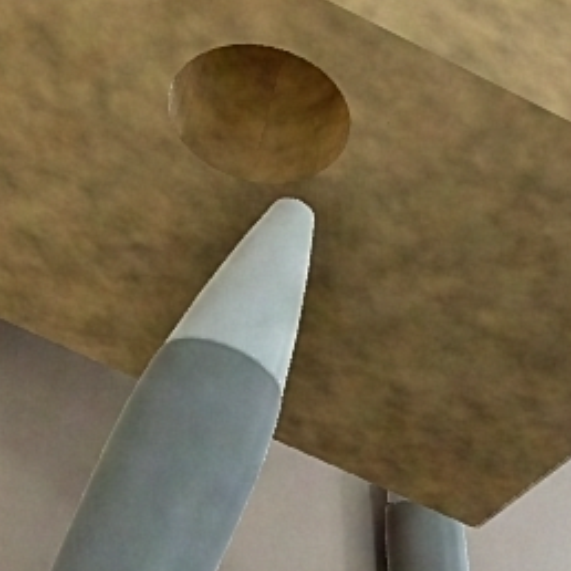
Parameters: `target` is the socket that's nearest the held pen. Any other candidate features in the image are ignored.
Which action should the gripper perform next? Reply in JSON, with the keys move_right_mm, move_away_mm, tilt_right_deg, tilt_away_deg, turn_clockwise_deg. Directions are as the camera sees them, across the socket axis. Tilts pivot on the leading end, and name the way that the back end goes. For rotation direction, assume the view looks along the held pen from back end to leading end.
{"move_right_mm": -4.6, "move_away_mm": -3.4, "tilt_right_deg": 8, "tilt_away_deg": -8, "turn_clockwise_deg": 0}
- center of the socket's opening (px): (258, 116)
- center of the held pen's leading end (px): (294, 210)
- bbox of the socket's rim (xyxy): [168, 44, 350, 182]
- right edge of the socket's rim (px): (348, 139)
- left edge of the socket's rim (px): (168, 94)
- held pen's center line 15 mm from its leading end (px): (222, 369)
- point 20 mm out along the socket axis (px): (201, 317)
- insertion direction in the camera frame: [0.26, -0.84, 0.48]
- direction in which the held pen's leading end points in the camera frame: [0.40, -0.85, 0.34]
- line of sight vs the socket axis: 45 degrees
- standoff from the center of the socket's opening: 5 mm
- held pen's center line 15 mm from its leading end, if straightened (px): (255, 363)
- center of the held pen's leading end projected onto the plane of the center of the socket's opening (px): (307, 162)
